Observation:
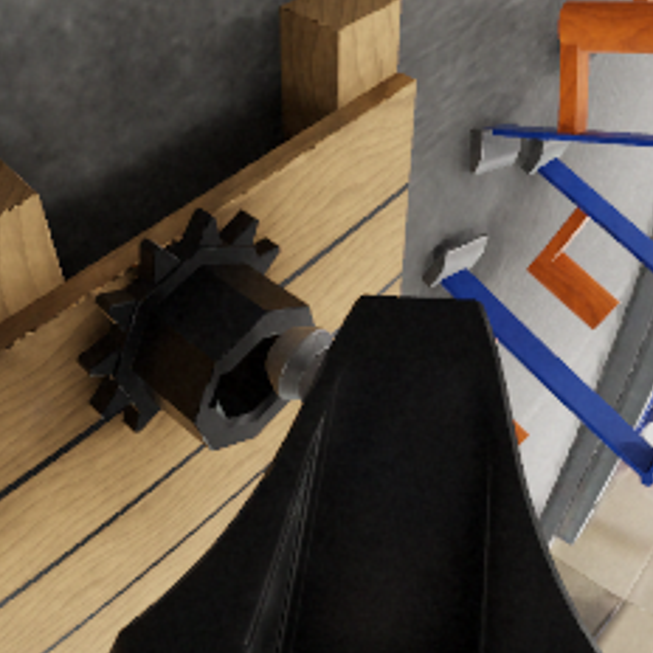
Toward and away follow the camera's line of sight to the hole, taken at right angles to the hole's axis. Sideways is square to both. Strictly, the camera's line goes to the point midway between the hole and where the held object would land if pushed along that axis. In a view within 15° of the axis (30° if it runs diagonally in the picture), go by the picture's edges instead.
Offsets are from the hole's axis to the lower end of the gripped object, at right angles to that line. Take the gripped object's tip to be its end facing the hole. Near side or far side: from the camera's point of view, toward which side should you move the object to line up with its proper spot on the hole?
Far side

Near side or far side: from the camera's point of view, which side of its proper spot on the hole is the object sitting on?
Near side

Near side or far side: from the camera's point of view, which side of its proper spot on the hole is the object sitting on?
Near side

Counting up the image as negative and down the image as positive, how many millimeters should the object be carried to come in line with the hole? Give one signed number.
+8.6 mm

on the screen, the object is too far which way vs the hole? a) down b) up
b

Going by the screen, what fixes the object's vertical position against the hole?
Bring it lower
